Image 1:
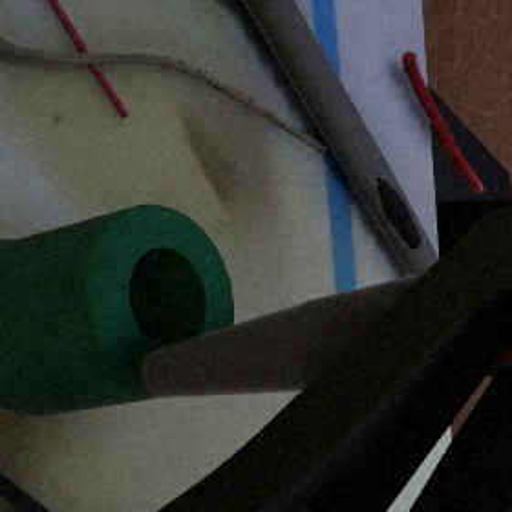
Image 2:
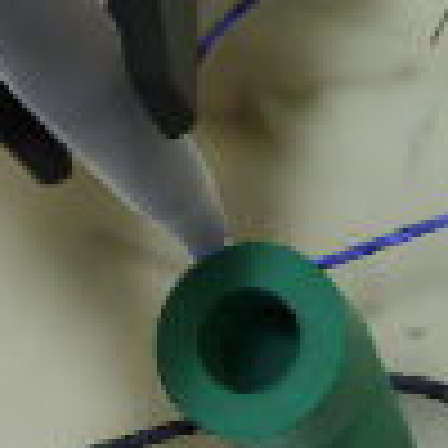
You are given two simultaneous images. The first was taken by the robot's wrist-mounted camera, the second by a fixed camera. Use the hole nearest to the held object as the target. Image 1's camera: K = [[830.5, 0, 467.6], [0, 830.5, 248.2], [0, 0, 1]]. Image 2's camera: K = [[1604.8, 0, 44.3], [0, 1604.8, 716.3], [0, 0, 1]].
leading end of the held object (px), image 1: (158, 374)
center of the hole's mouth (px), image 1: (169, 297)
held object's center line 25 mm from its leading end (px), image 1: (322, 344)
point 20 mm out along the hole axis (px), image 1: (288, 271)
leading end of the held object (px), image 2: (207, 232)
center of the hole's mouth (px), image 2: (247, 341)
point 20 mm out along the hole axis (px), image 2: (212, 316)
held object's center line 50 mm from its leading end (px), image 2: (102, 103)
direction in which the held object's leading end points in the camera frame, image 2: [0.31, -0.03, 0.95]
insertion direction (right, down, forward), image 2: [0.34, -0.07, 0.94]
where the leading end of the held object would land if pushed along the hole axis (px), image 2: (218, 241)
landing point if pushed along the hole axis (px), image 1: (122, 380)

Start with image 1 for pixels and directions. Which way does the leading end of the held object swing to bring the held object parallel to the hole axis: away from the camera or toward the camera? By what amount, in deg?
toward, 3°

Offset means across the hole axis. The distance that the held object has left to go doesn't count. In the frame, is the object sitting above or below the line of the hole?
Below

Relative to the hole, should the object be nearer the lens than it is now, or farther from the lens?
Farther

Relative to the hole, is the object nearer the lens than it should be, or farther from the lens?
Nearer
